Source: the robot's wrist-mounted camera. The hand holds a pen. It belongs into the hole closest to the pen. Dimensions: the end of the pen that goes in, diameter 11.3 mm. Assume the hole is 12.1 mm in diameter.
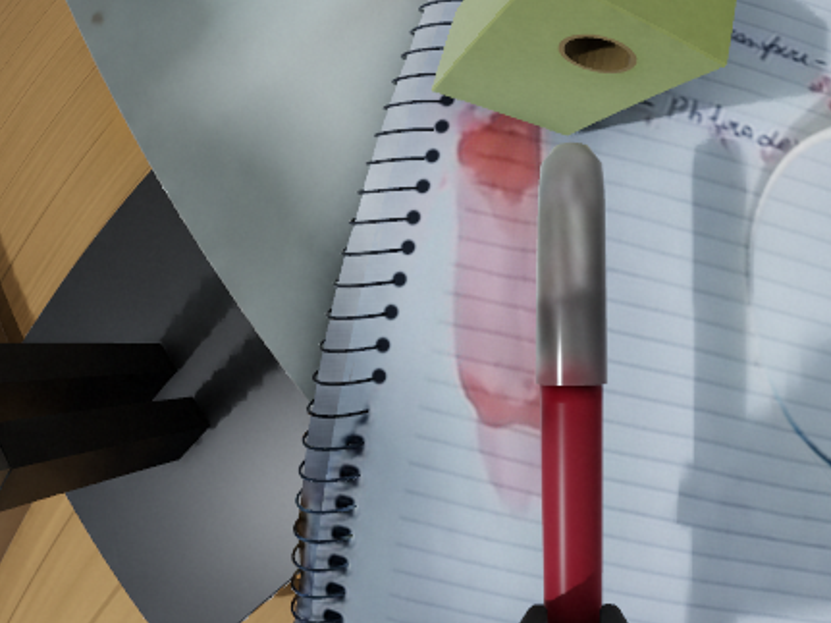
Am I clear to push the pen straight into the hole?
No. Tilt the pen's tail end 11° left, pivoting on its leading end. Move the pen 0.001 m right. Then guide it straight in.
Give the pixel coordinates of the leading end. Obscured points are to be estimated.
[571, 145]
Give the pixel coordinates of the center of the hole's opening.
[597, 54]
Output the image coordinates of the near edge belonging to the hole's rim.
[601, 38]
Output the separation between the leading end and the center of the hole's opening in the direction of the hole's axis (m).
0.019 m
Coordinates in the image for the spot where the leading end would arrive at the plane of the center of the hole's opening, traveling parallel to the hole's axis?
[593, 53]
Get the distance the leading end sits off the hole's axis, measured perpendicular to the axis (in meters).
0.001 m
